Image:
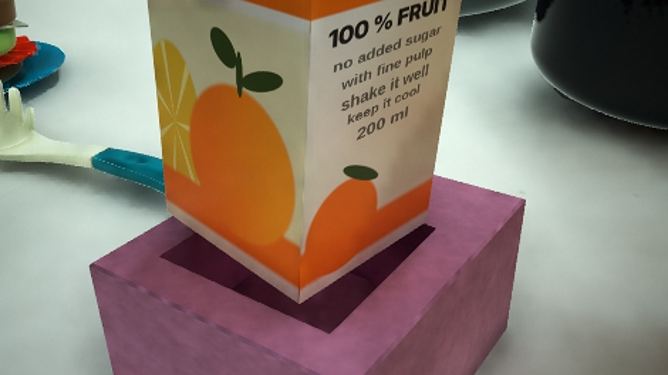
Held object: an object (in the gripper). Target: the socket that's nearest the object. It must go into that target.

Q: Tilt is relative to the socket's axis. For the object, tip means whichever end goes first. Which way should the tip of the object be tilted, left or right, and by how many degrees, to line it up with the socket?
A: Right, 3.6 degrees

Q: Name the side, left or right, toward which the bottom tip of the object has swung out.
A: left

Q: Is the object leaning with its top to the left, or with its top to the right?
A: Top to the right

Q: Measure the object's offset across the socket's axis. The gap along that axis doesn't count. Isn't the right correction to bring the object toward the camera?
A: Yes

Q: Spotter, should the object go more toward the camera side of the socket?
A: Yes

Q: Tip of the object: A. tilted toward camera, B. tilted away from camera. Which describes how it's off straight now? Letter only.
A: B

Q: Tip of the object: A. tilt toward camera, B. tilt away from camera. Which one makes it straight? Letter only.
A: A

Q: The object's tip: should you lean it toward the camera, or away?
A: toward

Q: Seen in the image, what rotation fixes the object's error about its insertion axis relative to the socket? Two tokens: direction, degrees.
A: anticlockwise 8.8
